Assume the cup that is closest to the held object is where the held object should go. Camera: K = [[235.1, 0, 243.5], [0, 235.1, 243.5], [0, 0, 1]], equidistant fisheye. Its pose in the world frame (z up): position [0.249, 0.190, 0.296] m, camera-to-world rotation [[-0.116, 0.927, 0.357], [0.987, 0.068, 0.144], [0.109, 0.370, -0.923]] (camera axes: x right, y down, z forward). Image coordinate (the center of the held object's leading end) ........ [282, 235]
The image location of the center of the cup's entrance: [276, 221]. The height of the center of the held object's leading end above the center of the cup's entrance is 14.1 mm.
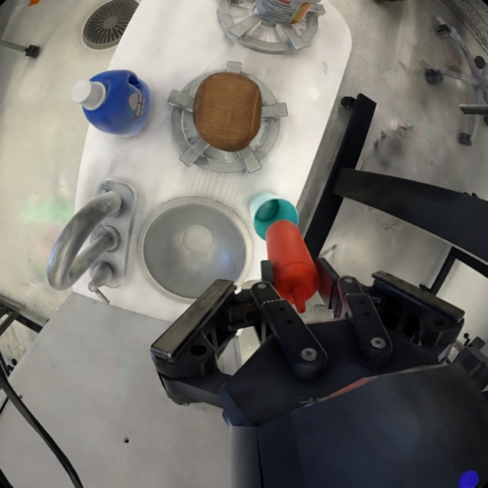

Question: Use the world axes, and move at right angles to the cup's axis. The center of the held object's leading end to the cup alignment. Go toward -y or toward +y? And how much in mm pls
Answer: 4.4 mm -y
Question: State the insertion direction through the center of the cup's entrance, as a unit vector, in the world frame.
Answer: [0.00, 0.00, -1.00]
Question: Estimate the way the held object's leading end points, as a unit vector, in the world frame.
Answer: [-0.08, 0.14, -0.99]
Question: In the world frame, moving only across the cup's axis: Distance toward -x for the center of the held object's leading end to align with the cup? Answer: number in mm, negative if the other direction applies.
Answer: 10.3
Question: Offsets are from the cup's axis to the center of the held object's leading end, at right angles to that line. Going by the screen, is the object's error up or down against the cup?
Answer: The error is down on the screen.
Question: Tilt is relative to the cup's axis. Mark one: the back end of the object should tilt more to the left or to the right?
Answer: right
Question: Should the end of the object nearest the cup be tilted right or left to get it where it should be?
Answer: left
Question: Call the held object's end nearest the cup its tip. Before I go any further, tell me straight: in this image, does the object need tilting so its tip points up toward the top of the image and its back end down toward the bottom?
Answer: No
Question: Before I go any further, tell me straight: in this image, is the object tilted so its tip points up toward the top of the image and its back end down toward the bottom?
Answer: Yes
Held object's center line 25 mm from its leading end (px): [285, 246]
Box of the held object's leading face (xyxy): [265, 219, 299, 250]
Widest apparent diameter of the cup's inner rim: 45 px
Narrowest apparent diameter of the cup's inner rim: 41 px
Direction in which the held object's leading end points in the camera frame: [0.04, -0.43, 0.90]
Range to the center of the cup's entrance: 24.5 cm
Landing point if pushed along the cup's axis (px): [278, 230]
